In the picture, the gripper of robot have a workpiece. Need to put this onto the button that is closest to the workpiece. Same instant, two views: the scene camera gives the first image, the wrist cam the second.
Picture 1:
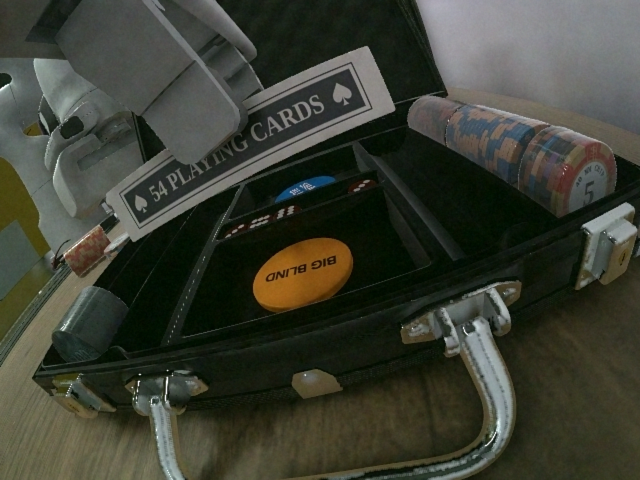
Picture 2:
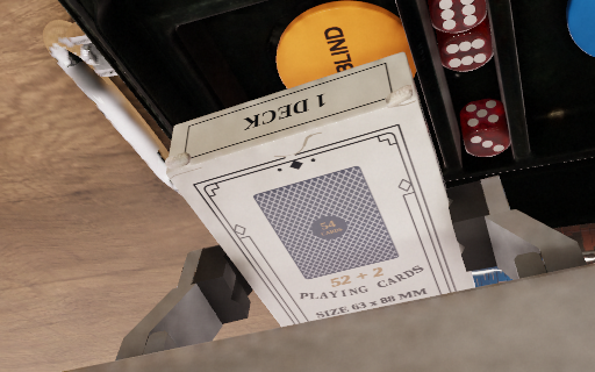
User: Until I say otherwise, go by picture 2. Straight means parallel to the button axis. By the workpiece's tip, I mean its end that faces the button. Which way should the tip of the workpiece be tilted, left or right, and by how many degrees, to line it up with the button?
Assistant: Right, 5 degrees
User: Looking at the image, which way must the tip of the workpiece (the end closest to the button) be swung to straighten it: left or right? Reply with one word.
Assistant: right
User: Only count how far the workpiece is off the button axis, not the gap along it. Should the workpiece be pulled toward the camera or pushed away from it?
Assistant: pulled
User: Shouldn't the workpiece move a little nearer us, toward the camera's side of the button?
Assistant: Yes
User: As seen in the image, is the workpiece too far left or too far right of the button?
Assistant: Too far left
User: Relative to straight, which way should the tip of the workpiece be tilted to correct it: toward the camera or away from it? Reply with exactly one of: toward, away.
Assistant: toward
